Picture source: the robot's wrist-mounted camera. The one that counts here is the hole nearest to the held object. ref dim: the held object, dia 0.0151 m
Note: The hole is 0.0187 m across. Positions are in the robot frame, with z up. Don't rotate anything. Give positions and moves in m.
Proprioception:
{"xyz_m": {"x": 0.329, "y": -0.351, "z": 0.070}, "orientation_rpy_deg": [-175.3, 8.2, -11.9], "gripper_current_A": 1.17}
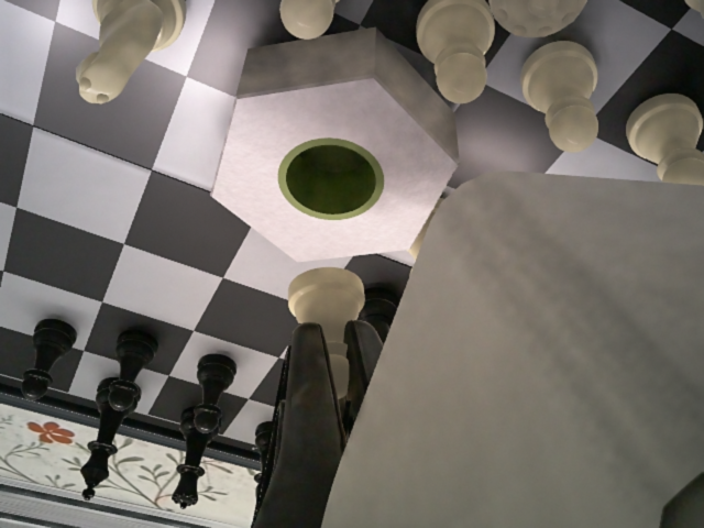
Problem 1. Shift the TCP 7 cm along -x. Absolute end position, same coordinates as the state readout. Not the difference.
{"x": 0.259, "y": -0.351, "z": 0.070}

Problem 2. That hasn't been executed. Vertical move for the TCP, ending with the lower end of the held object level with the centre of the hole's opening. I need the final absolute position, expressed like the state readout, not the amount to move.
{"x": 0.329, "y": -0.351, "z": 0.050}
